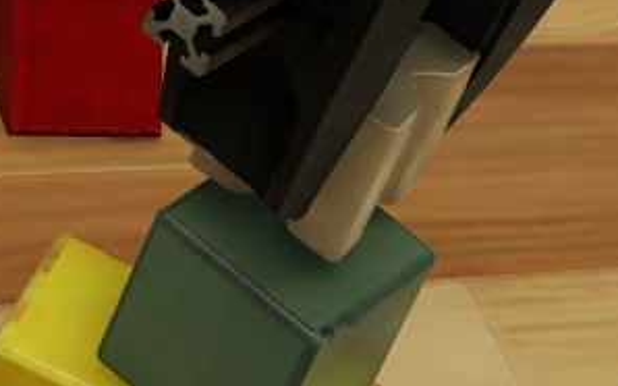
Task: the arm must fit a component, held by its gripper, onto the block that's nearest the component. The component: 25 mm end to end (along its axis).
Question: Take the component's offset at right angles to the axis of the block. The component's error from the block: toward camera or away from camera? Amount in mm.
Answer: Away from camera, 8.4 mm.

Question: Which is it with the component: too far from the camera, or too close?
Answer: Too far from the camera, 8.4 mm.

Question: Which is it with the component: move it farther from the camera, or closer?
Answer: Move it closer to the camera, 8.4 mm.

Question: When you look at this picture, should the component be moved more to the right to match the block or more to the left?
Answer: right

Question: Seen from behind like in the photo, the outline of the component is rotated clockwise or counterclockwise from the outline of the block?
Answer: counterclockwise

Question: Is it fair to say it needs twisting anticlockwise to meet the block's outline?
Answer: No
